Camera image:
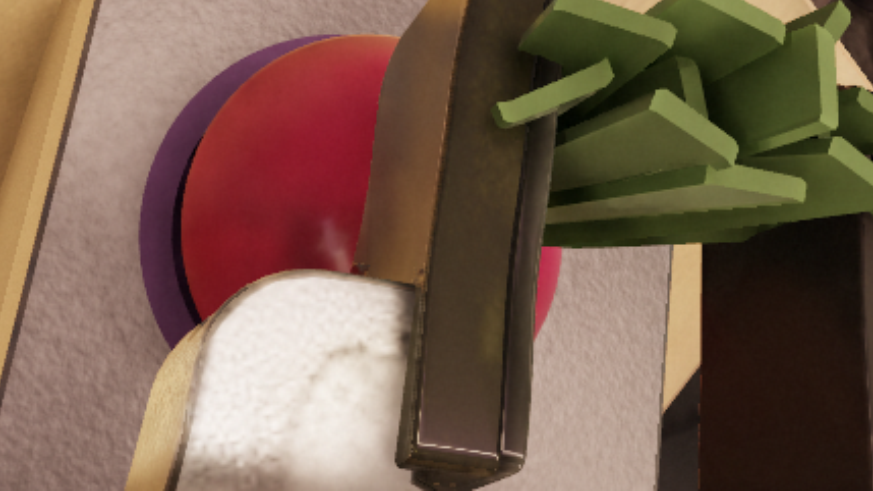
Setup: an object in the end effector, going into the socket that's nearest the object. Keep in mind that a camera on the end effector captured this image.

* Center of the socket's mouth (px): (359, 232)
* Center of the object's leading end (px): (386, 227)
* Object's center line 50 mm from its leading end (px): (592, 152)
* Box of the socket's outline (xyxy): [172, 60, 518, 416]
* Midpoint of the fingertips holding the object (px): (637, 70)
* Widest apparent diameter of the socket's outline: 358 px
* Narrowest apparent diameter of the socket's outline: 344 px
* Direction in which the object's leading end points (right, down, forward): [-0.50, 0.21, 0.84]
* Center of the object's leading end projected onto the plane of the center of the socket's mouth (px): (340, 245)

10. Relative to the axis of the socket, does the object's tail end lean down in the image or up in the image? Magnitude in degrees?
0°

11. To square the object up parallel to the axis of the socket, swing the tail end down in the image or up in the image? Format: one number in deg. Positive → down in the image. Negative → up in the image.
0

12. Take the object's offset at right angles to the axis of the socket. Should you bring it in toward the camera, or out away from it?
Out away from it

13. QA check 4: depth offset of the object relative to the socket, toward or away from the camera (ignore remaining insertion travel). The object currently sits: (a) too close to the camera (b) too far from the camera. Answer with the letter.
a

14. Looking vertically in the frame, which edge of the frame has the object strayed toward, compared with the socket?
The bottom edge

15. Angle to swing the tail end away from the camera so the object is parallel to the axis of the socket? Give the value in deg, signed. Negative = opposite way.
0
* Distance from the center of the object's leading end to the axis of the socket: 3.3 mm
